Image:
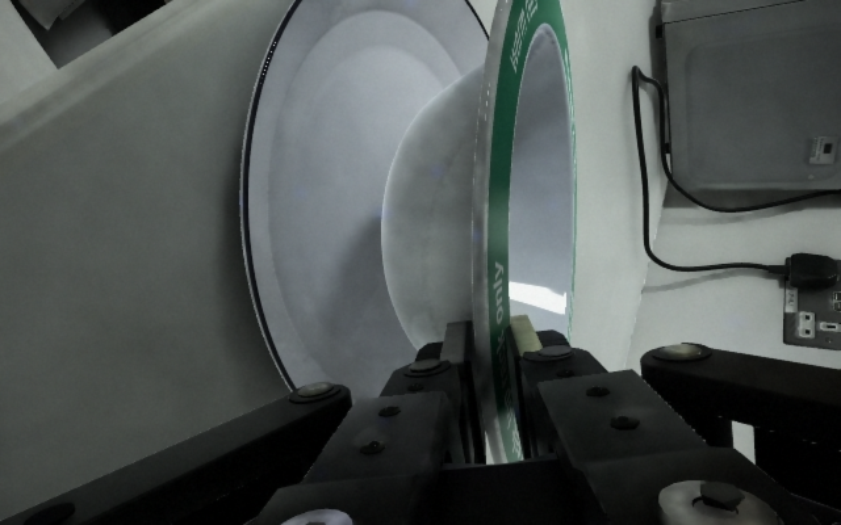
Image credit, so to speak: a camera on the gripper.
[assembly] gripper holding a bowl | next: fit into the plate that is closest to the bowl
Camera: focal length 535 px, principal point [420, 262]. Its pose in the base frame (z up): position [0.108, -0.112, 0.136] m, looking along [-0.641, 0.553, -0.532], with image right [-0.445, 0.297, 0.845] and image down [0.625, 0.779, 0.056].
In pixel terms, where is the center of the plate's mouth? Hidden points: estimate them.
[434, 210]
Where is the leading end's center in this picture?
[424, 233]
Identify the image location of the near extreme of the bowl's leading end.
[377, 234]
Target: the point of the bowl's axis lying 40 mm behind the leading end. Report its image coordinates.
[534, 233]
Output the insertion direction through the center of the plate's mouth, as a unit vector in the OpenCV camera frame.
[-0.84, -0.06, 0.53]
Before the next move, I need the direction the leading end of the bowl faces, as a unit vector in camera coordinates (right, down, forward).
[-0.93, -0.03, 0.38]
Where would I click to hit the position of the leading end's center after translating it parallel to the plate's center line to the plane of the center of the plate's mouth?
[397, 232]
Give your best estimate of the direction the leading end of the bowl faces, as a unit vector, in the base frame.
[0.15, -0.09, -0.98]
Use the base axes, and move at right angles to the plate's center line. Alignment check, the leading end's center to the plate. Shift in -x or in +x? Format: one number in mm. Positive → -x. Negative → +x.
+27.0
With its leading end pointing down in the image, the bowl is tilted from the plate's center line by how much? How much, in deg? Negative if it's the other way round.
+1
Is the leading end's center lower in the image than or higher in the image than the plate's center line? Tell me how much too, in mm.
lower, 8.8 mm
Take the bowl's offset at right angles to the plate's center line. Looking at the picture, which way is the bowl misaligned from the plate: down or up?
Down
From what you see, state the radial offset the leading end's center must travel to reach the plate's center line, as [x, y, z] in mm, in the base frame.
[-27.0, 8.5, 0.0]
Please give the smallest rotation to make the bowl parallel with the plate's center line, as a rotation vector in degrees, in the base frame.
[5, 9, 0]
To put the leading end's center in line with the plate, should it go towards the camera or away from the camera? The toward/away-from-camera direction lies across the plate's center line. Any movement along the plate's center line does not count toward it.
away
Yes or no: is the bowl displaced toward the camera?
Yes
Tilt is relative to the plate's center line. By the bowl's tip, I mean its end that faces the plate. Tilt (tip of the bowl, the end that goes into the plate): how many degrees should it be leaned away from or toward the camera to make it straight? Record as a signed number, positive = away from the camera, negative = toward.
10°
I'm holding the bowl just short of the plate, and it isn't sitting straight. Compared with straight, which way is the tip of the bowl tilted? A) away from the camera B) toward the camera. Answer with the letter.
B
